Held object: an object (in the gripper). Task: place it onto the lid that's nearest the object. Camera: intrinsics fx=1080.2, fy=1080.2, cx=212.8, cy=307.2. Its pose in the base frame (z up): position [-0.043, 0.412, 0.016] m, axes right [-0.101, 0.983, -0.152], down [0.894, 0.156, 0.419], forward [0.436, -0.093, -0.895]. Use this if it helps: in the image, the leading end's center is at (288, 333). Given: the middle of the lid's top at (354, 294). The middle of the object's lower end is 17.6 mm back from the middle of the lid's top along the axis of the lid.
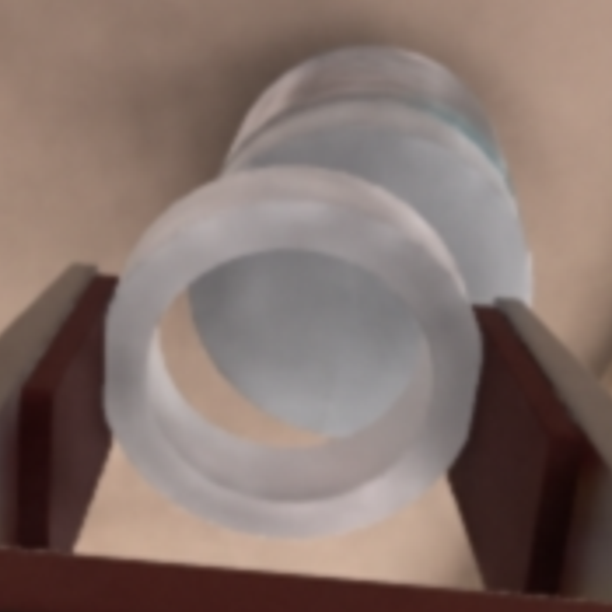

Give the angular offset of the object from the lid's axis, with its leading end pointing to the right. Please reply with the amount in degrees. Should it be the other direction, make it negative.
-4
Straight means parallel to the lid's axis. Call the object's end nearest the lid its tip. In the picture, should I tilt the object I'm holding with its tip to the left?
No
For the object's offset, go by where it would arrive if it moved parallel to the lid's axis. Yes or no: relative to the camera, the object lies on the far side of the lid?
No
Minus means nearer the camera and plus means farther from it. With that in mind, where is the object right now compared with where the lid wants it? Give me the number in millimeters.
-1 mm
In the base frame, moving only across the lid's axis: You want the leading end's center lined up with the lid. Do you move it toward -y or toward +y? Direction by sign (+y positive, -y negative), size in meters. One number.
0.008
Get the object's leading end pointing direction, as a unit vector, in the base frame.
[0.00, -0.08, -1.00]
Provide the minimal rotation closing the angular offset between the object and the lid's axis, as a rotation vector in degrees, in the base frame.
[4, 0, 0]
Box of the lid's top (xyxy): [186, 127, 533, 441]
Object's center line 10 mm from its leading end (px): (288, 371)
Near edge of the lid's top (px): (380, 126)
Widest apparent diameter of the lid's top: 347 px
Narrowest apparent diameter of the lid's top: 312 px
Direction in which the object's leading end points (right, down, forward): [0.07, -0.43, 0.90]
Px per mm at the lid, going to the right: 7.1
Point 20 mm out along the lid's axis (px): (349, 359)
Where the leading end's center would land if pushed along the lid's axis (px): (299, 279)
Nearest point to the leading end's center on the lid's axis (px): (350, 350)
